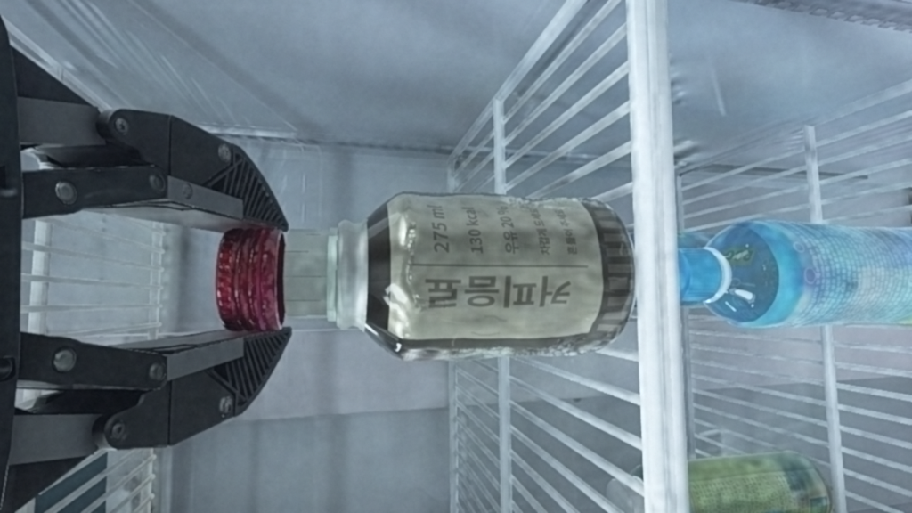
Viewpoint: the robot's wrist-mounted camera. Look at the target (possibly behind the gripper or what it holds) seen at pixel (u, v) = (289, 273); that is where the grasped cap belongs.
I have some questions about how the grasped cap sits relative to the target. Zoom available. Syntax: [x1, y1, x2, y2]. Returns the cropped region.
[170, 190, 370, 390]
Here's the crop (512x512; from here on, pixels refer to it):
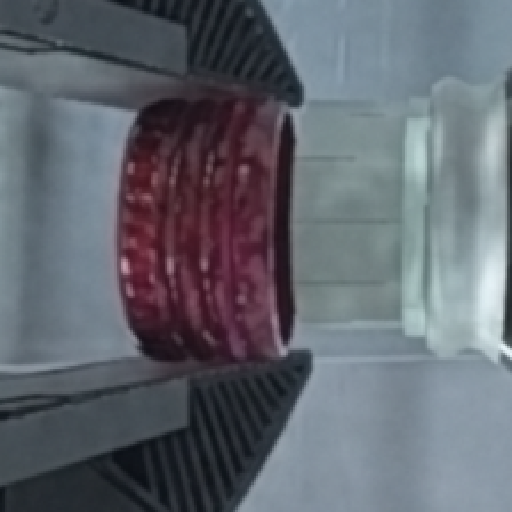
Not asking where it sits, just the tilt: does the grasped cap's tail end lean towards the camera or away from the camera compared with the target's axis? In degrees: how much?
towards, 1.5°
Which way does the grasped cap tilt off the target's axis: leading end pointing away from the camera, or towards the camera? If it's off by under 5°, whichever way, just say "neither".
neither
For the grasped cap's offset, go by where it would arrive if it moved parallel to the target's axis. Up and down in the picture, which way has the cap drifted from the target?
Down
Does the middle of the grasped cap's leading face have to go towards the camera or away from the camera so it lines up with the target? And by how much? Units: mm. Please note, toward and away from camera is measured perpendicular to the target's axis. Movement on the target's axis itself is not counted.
Can't tell exactly from this view: probably between 11.0 mm towards and 1.0 mm away. I'd look again from closer, or from another side.
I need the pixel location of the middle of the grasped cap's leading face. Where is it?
(289, 228)
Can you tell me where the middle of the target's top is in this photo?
(306, 214)
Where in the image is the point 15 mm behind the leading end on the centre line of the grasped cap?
(178, 230)
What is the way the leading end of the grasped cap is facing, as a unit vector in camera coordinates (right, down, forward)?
[0.97, 0.00, 0.26]
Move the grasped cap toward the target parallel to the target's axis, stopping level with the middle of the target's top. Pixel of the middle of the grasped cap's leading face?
(308, 228)
